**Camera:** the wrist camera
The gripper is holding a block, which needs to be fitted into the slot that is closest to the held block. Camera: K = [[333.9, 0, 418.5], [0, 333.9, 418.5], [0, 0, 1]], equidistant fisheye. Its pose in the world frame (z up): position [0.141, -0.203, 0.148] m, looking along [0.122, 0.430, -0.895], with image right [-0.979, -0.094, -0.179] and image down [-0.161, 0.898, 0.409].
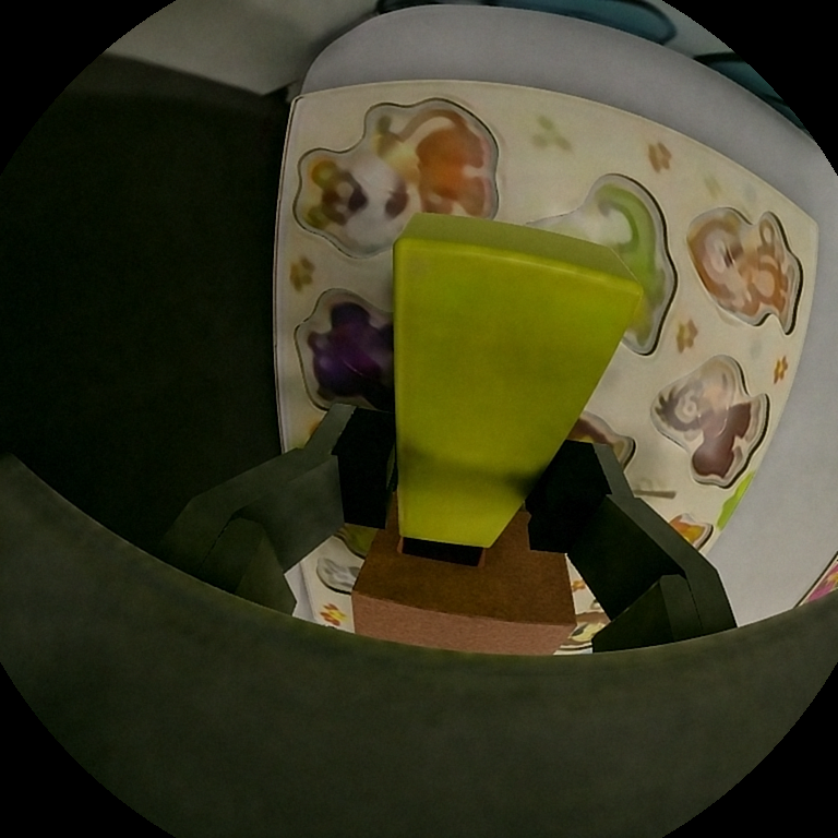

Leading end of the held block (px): (447, 524)
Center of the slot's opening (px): (442, 546)
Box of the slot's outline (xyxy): [396, 525, 485, 567]
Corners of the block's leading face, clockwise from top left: (405, 500), (492, 511), (490, 549), (398, 537)
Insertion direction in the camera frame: [-0.09, 0.90, 0.43]
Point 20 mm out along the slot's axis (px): (451, 503)
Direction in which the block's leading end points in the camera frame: [-0.04, 0.63, 0.78]
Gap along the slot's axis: 12.0 mm
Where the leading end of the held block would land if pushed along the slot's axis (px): (442, 549)
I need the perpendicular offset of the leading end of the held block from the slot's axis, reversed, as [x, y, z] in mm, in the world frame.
[-0.1, 0.0, -1.5]
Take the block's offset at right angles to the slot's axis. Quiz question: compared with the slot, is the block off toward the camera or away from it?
Toward it
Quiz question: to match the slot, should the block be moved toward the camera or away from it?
Away from it
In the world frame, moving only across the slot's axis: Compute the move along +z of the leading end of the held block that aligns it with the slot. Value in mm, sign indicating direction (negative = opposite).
-1.5
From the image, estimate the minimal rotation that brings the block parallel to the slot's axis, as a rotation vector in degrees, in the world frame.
[26, 0, 2]
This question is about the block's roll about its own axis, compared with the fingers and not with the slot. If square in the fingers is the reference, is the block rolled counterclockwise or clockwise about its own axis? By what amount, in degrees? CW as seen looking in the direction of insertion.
Counterclockwise, 0.9°
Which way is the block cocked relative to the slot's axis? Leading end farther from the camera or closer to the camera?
Farther
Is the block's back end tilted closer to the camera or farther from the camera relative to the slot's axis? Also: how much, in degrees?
Closer, 25.5°
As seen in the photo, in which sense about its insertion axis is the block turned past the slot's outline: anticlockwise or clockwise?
anticlockwise
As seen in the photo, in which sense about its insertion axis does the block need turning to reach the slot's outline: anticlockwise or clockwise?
clockwise
